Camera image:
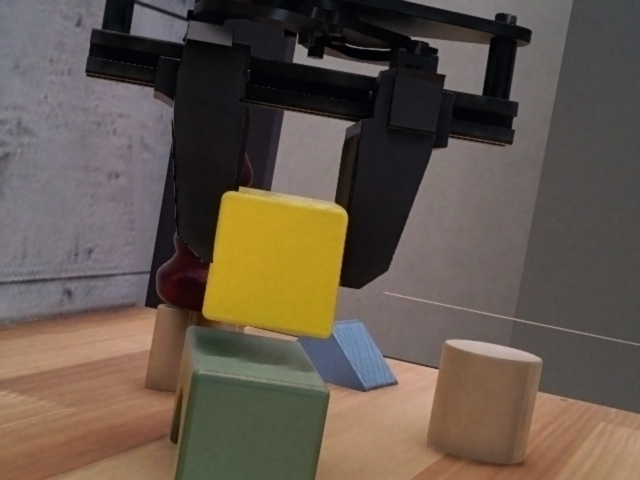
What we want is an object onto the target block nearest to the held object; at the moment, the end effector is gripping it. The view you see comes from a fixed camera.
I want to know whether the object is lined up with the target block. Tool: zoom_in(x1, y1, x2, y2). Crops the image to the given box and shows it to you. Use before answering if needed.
zoom_in(130, 170, 410, 450)
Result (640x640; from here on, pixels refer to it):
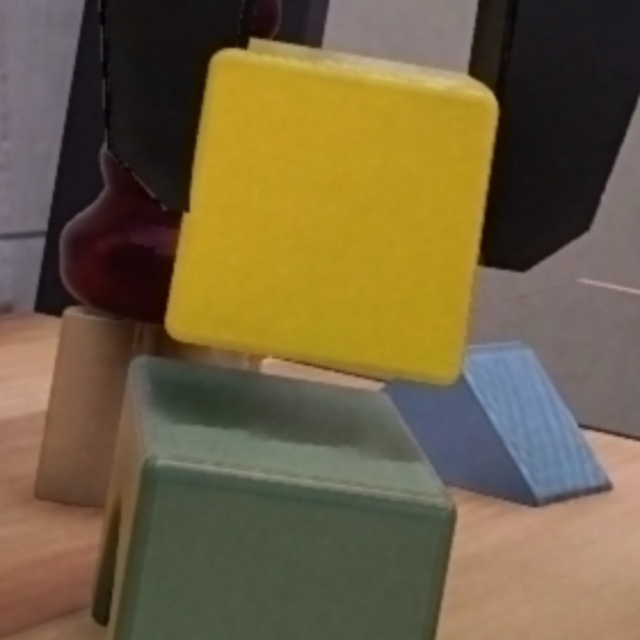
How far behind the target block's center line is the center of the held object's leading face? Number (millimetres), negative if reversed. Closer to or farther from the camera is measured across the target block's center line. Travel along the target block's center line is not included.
0.3
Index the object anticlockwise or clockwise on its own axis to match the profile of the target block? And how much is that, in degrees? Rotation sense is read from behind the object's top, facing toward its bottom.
7° anticlockwise
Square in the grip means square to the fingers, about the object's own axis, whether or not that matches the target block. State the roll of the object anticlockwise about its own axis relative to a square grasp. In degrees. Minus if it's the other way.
-7
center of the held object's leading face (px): (315, 343)
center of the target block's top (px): (281, 419)
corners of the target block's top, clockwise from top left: (131, 350), (392, 390), (462, 501), (144, 454)
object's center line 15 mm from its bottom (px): (339, 198)
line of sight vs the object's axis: 81°
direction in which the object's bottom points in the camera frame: [-0.17, 0.98, 0.08]
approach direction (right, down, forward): [-0.17, 0.98, 0.07]
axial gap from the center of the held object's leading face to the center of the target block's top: 8.3 mm
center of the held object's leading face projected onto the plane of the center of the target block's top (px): (302, 422)
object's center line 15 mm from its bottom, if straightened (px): (340, 198)
